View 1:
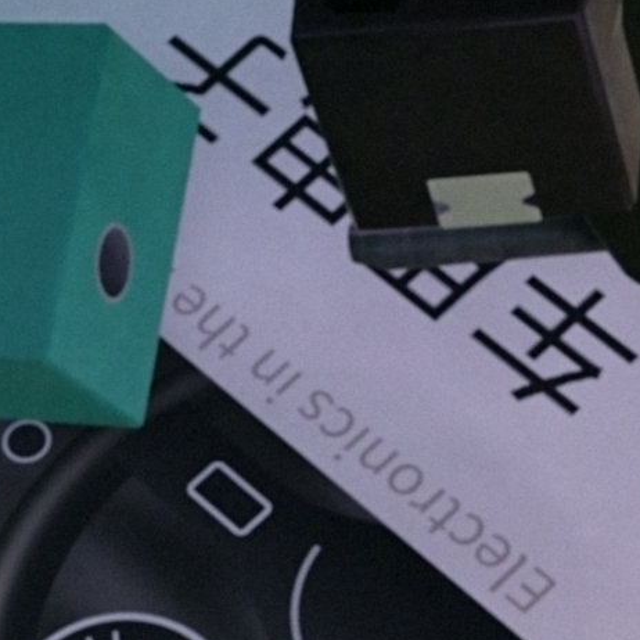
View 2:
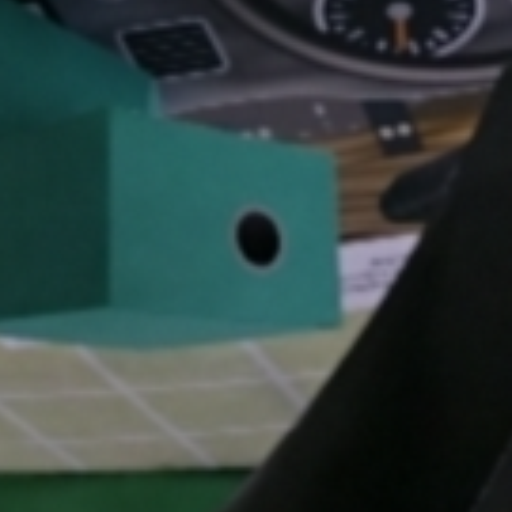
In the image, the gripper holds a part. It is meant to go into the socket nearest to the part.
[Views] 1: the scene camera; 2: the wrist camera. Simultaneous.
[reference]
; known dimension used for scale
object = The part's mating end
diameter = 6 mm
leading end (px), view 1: [353, 243]
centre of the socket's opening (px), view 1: [114, 262]
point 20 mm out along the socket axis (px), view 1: [295, 270]
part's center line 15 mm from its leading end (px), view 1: [503, 229]
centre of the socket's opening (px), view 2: [258, 238]
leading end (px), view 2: [393, 206]
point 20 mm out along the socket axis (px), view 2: [374, 213]
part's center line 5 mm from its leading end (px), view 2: [422, 193]
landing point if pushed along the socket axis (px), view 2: [240, 240]
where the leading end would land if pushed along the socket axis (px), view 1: [117, 234]
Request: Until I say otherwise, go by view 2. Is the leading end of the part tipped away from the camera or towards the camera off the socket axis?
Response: away
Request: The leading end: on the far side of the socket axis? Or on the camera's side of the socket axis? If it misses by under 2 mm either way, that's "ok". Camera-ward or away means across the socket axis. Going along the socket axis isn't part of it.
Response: camera's side
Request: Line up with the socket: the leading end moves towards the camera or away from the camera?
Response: away
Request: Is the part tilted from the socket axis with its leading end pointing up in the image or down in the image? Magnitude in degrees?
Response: down, 7 degrees
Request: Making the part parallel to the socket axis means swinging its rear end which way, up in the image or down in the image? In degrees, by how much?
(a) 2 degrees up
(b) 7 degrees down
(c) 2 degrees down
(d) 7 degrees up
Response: b
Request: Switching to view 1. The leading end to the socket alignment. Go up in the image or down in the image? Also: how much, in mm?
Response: down, 2.9 mm
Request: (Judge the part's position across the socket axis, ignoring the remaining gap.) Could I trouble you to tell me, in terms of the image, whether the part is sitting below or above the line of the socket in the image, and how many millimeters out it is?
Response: Above, 2.9 mm
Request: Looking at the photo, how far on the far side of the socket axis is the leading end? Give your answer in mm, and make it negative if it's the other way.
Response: 0.4
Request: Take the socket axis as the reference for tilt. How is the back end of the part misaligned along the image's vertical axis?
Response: Tilted up
